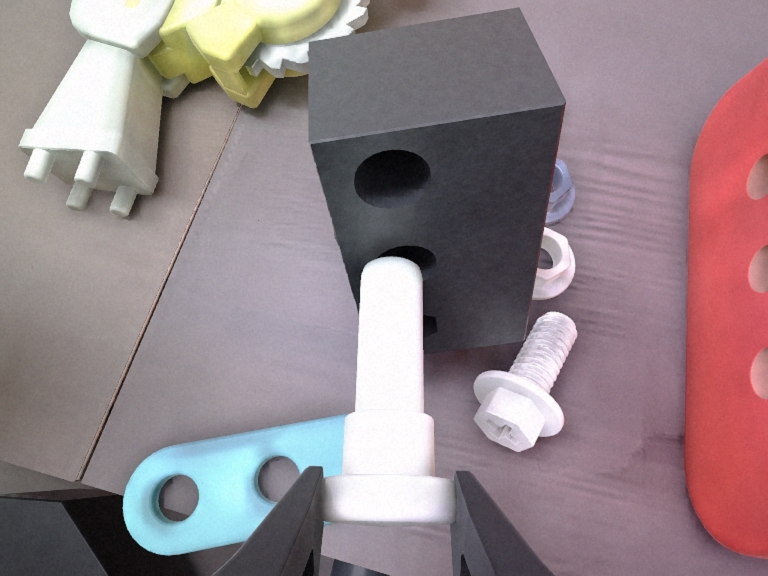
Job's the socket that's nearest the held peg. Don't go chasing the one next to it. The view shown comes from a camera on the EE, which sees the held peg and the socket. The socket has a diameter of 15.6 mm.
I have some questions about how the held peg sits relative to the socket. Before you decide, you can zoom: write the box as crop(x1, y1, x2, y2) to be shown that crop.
crop(220, 200, 550, 530)
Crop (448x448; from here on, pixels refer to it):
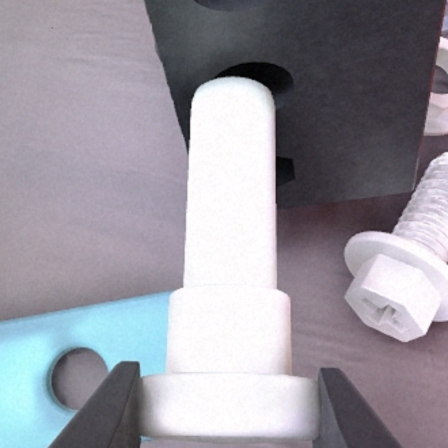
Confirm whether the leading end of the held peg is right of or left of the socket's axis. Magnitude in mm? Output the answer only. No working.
3 mm left
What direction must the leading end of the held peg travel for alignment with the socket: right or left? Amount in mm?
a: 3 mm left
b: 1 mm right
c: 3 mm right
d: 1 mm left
c
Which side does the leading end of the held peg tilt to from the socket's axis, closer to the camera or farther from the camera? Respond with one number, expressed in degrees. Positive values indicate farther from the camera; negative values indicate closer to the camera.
-12
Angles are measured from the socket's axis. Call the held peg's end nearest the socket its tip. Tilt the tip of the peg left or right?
Left
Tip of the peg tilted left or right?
Right
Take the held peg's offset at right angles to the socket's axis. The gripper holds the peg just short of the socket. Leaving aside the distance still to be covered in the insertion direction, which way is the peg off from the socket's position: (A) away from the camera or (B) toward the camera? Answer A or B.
B
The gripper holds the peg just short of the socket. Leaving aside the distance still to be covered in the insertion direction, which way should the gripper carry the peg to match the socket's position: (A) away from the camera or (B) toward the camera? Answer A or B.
A
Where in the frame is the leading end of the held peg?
(233, 91)
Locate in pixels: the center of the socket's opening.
(251, 90)
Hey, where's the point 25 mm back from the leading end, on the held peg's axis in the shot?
(230, 229)
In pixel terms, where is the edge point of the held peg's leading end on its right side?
(272, 90)
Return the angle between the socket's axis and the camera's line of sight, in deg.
51
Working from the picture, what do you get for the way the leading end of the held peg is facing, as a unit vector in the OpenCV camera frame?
[0.02, -0.91, 0.42]
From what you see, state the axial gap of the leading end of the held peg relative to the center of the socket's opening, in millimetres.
2
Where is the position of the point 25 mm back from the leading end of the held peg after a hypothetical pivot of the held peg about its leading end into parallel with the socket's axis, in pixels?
(248, 215)
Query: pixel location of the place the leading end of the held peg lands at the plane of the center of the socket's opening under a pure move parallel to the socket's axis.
(232, 83)
